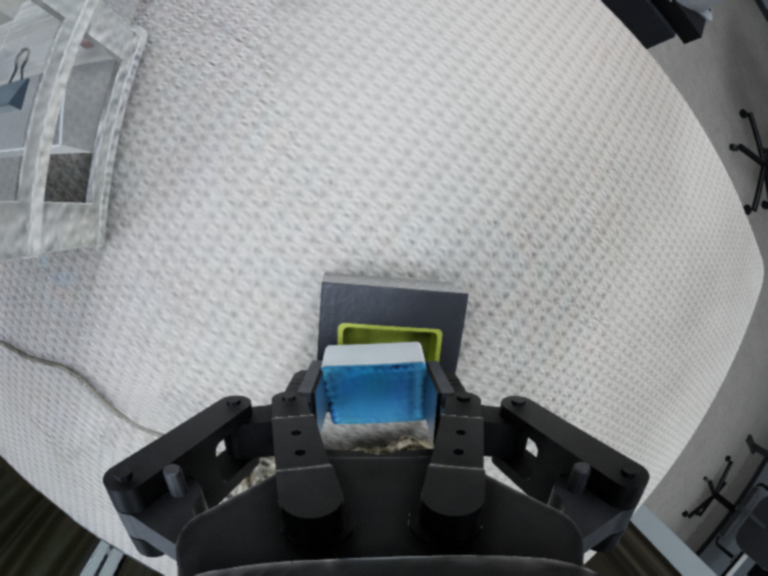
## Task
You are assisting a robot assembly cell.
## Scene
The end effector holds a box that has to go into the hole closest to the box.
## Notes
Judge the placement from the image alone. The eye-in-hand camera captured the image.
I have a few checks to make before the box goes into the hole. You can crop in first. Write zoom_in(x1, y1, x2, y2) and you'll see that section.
zoom_in(240, 230, 460, 450)
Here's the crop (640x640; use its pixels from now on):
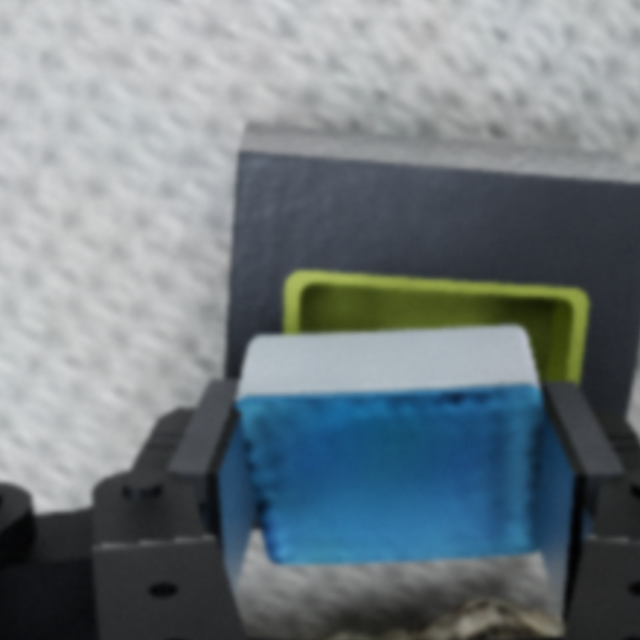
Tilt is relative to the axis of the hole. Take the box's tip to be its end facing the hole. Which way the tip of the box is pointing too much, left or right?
It points too much to the right.
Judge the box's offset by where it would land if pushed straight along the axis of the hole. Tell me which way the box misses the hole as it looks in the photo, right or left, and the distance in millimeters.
Left, 7.4 millimeters
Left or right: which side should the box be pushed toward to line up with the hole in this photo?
right
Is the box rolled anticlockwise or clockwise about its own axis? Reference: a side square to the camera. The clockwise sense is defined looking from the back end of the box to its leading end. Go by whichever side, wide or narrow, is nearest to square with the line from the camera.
Anticlockwise
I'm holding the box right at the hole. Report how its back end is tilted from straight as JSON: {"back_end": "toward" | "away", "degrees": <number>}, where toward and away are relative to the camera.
{"back_end": "away", "degrees": 8}
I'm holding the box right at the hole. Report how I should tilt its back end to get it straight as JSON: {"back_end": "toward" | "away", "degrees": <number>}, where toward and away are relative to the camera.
{"back_end": "toward", "degrees": 8}
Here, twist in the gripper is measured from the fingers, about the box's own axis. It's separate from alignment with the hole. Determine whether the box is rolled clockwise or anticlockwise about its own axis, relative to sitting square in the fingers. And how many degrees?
Anticlockwise, 4°
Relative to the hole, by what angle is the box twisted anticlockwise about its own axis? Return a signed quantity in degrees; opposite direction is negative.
9
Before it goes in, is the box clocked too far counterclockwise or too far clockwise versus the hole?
counterclockwise
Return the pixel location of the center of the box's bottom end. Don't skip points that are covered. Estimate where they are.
(395, 411)
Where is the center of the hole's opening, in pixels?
(433, 388)
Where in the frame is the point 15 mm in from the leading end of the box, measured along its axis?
(396, 466)
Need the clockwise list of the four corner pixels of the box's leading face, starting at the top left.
(248, 332), (532, 319), (528, 479), (271, 491)
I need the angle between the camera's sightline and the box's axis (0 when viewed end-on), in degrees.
35°
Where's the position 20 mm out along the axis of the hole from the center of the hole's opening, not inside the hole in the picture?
(452, 437)
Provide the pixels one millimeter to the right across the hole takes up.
5.8
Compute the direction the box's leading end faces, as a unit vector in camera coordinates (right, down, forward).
[-0.03, -0.35, 0.94]
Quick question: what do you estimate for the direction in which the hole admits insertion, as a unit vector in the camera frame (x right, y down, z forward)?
[-0.13, -0.18, 0.97]
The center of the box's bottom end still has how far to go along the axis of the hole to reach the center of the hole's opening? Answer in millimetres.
7.4 mm
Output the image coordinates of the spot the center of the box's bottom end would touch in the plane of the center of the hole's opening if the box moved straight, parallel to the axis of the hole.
(390, 394)
